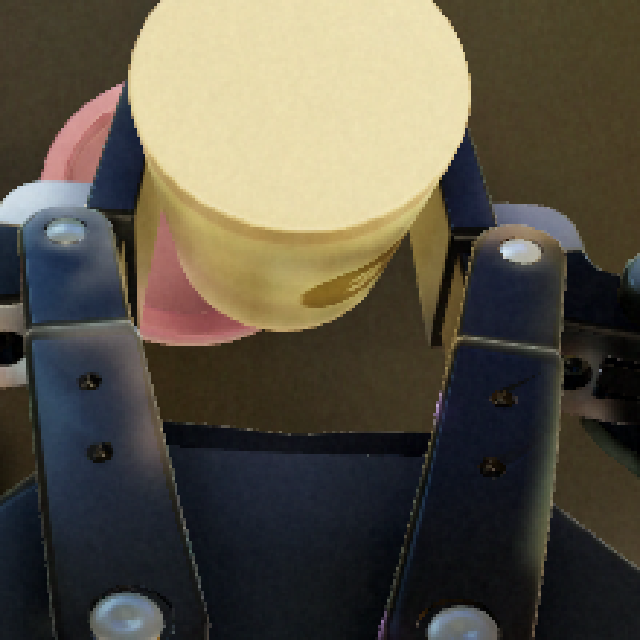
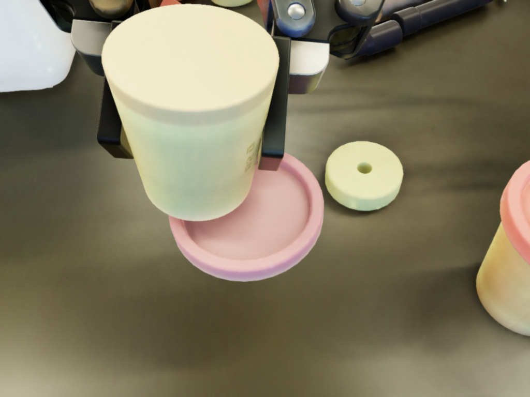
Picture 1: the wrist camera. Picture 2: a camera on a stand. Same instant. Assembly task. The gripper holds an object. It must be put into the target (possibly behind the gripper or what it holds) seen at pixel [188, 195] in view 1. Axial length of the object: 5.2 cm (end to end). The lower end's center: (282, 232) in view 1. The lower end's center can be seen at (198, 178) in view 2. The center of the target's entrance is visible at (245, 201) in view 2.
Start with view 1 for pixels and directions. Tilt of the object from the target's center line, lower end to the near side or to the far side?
far side
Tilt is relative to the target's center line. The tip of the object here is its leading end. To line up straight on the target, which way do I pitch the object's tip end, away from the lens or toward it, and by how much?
Toward the lens, 2.3°
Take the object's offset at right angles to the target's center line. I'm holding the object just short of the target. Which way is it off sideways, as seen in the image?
Right.
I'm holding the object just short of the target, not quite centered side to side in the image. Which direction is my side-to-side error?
Rightward.
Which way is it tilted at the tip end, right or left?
right
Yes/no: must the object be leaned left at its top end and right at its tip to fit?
no
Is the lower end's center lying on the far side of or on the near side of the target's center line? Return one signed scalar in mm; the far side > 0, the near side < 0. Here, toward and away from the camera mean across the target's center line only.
-3
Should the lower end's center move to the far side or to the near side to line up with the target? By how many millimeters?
far side, 3 mm
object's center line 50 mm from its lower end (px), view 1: (300, 83)
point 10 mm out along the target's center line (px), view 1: (194, 171)
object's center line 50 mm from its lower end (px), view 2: (192, 58)
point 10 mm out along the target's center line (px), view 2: (243, 183)
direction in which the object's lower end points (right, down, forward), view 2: [-0.08, 0.60, 0.79]
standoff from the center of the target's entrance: 4 mm
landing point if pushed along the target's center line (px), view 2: (200, 185)
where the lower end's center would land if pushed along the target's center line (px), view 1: (277, 242)
